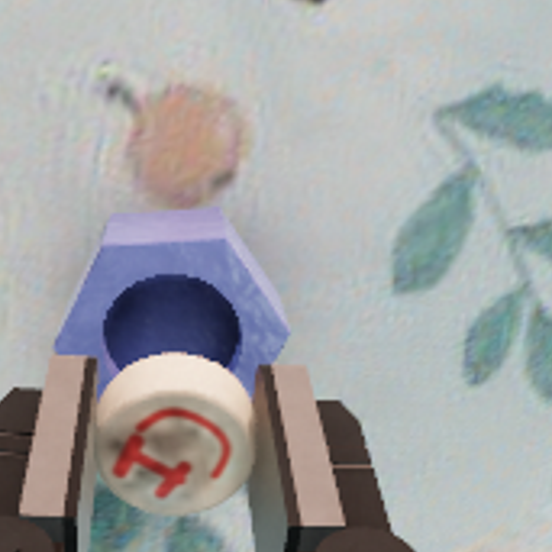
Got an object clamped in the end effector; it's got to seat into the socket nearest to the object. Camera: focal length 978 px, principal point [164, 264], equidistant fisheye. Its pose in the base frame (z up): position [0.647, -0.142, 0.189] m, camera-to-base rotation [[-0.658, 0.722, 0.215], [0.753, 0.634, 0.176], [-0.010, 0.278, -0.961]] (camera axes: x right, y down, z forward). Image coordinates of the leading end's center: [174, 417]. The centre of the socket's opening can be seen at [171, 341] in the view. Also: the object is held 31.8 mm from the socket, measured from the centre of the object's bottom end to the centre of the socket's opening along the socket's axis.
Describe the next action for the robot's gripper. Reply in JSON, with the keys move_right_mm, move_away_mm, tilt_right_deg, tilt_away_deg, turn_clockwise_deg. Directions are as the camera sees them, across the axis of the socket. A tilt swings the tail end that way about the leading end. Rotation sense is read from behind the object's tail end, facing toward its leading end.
{"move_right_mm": -0.6, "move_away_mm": -0.2, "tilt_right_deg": 0, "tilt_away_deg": -9, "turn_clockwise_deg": 0}

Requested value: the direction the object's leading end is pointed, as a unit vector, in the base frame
[-0.12, -0.11, -0.99]

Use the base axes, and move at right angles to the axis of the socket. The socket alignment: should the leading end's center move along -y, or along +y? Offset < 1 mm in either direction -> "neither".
neither

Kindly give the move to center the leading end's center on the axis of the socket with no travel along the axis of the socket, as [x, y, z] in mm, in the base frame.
[0.3, -0.6, 0.0]

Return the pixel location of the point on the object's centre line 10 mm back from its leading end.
[174, 456]

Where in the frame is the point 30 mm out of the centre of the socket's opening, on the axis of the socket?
[170, 411]

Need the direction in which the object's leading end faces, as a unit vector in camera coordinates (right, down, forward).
[0.01, -0.43, 0.90]

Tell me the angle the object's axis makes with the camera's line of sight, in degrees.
34°

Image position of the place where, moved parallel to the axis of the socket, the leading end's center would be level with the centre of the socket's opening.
[174, 342]

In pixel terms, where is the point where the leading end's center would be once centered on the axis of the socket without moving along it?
[170, 415]

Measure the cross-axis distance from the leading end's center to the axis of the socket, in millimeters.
1 mm
